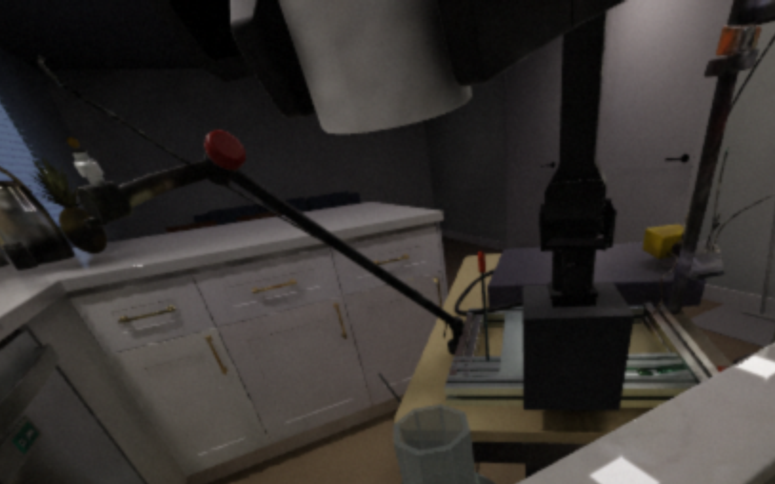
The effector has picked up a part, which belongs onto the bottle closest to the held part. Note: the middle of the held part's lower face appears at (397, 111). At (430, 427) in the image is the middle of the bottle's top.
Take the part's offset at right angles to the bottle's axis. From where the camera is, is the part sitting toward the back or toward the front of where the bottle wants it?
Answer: back
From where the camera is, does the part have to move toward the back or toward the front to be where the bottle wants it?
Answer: front
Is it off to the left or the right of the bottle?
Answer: right
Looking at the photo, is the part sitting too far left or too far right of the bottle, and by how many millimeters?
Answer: Too far right, 3 mm
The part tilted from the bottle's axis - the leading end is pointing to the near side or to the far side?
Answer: far side
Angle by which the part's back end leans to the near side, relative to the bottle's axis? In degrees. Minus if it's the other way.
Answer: +13
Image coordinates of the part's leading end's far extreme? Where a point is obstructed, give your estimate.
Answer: (392, 101)
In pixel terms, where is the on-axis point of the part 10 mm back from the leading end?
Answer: (376, 21)
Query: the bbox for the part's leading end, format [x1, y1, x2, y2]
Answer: [322, 92, 471, 134]
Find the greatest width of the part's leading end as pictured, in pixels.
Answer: 153 px
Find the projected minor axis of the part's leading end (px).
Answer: 27 px
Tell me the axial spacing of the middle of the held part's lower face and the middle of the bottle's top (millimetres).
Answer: 58 mm
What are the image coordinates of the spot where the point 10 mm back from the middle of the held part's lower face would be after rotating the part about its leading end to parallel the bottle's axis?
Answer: (383, 23)
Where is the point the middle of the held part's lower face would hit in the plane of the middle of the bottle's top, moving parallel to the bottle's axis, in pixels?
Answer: (442, 415)
